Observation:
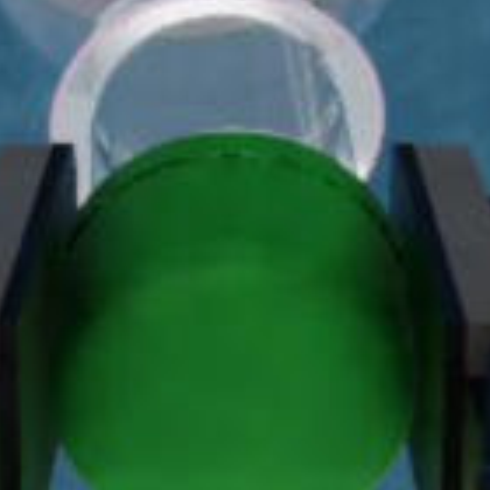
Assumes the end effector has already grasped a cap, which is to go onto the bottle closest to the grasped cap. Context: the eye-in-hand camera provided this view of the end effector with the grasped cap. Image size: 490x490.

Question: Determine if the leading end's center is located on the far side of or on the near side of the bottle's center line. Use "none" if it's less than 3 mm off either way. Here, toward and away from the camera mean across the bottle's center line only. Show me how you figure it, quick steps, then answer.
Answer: Leading end at x=231, y=278, bottle at x=230, y=241
Gap along the axis ≈ 2.0 mm
Pushed straight on, it lands at x=230, y=263
Its miss has a component of 21.4 px to the far side
Scale that way ≈ 8.74 px/mm
Offset = 21.4 / 8.74 = 2.4 mm
Answer: none

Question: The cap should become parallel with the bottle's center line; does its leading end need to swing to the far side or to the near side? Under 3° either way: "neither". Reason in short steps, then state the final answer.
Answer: If it were straight, the cap would be seen about 41° from end-on
It's seen about 36° from end-on
Its rear end leans 41 - 36 = 5° to the near side, so its leading end points to the far side
Answer: near side

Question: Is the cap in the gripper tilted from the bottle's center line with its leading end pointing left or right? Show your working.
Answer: Leading end at x=231, y=278
10 mm back along its center line: x=232, y=352
If it were straight, that would be at x=240, y=360
The difference has a component of 7.2 px left
At about 11.96 px/mm, that's 7.2 / 11.96 = 0.6 mm
Its rear end leans asin(0.6 / 10) = 3° that way, so its leading end points right
Answer: right
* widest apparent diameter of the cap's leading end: 343 px
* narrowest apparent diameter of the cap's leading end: 286 px
